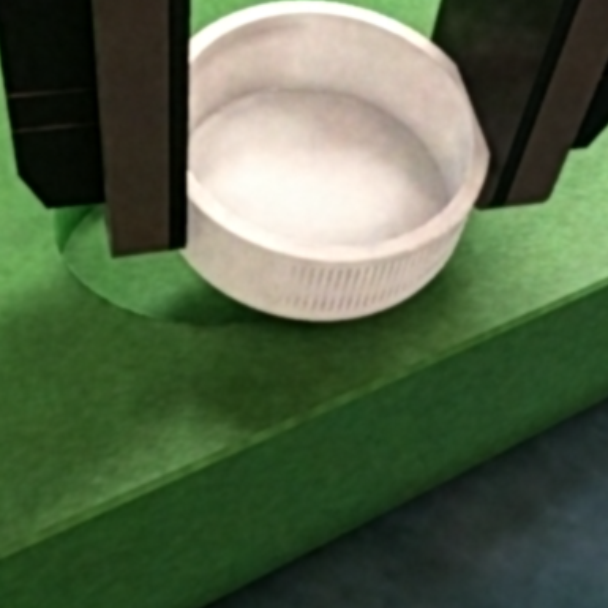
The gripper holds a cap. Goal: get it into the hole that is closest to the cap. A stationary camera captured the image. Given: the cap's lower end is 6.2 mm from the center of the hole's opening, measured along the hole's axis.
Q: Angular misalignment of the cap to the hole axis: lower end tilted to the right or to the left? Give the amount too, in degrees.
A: left, 3 degrees
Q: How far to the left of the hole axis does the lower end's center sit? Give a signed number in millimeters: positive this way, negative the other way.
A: -11
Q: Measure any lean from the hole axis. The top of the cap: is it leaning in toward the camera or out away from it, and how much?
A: In toward the camera, 13 degrees
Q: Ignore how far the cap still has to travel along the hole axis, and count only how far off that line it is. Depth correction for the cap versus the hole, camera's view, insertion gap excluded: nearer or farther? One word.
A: farther
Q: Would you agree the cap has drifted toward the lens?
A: Yes
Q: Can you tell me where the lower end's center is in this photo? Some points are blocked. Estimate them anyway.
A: (311, 200)
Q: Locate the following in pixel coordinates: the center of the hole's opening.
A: (211, 213)
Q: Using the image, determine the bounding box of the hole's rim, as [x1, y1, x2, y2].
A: [53, 122, 361, 323]
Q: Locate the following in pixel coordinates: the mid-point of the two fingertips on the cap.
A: (321, 118)
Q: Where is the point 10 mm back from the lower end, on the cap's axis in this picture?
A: (323, 141)
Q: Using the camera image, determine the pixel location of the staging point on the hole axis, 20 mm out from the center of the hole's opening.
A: (212, 62)
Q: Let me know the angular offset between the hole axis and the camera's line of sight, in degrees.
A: 48 degrees
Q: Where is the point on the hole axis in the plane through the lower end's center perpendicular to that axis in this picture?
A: (211, 169)
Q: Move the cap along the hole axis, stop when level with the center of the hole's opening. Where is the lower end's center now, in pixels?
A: (308, 243)
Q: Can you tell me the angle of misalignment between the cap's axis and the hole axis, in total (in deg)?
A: 14 degrees
